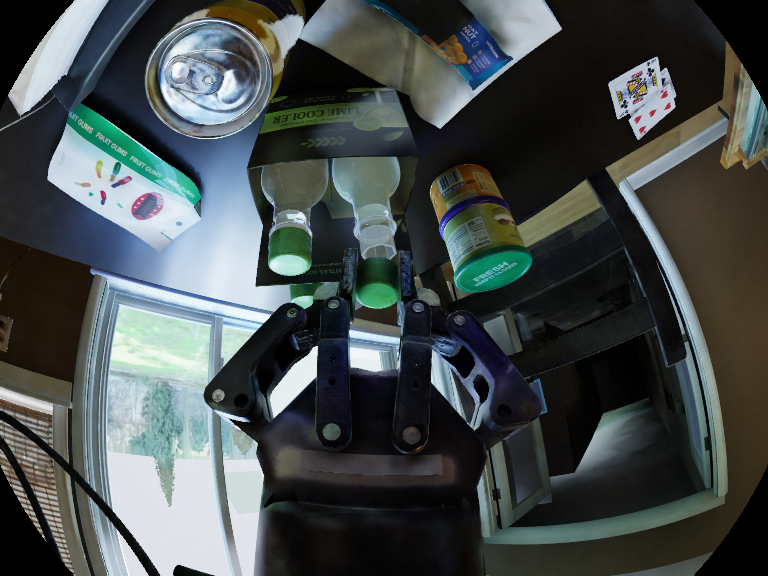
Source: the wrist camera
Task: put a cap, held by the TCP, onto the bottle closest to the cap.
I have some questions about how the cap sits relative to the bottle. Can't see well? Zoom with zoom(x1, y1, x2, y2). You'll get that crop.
zoom(320, 220, 420, 320)
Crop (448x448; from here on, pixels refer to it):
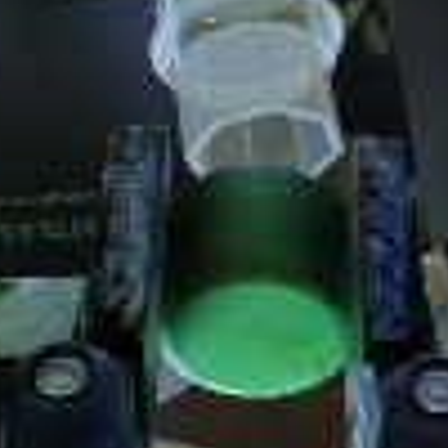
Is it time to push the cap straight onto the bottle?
No. Tilt the cap's rear end 7.6° to the right and 15.2° away from the viewer, pivoting on its leading end. Move the cap 2.5 mm to the right and 7.8 mm toward the viewer. Then slide it straight on.
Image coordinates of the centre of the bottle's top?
x=264, y=152
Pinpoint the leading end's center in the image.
x=258, y=236
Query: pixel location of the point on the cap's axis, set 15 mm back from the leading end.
x=254, y=324
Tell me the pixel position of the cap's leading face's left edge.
x=160, y=242
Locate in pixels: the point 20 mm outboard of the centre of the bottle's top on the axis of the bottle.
x=286, y=289
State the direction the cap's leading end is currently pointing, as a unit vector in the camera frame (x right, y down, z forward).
[0.01, -0.75, 0.66]
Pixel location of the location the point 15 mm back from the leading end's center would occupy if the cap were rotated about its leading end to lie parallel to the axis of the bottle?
x=273, y=339
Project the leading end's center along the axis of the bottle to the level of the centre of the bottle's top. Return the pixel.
x=250, y=186
